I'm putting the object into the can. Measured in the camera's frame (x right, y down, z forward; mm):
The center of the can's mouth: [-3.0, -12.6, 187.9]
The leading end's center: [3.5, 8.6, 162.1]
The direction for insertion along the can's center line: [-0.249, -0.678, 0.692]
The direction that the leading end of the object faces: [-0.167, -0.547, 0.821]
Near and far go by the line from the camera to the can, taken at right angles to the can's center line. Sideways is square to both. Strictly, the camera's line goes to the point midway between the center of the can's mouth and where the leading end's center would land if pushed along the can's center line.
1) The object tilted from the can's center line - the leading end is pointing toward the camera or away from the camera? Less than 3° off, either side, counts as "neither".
away
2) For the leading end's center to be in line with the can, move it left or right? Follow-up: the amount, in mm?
1.1 mm right
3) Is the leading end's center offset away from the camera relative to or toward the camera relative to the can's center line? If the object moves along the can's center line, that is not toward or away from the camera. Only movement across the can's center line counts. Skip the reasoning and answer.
toward
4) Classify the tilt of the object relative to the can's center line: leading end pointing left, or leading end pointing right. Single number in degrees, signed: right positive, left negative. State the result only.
2
